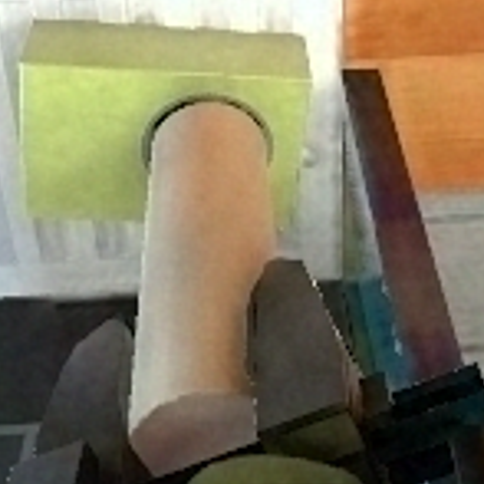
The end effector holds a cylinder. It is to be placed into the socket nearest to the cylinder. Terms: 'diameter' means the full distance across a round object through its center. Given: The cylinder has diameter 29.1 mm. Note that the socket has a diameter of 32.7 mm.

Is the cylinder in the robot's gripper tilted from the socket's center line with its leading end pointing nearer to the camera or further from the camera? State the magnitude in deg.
1 deg further
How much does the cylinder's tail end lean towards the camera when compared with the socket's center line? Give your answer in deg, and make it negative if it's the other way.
+1
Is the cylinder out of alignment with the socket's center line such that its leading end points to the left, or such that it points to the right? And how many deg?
0 deg
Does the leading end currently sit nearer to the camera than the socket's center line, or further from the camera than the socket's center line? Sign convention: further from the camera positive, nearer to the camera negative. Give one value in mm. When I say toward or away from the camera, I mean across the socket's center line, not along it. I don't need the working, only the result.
-6.6
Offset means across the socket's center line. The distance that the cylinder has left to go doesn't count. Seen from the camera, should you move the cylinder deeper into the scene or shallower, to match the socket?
Deeper
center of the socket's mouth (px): (207, 149)
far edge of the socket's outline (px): (207, 197)
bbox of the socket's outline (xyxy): [146, 98, 268, 197]
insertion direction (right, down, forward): [-0.04, -0.46, 0.89]
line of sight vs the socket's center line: 36 deg
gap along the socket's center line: 9.6 mm
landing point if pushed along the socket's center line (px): (209, 129)
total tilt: 1 deg
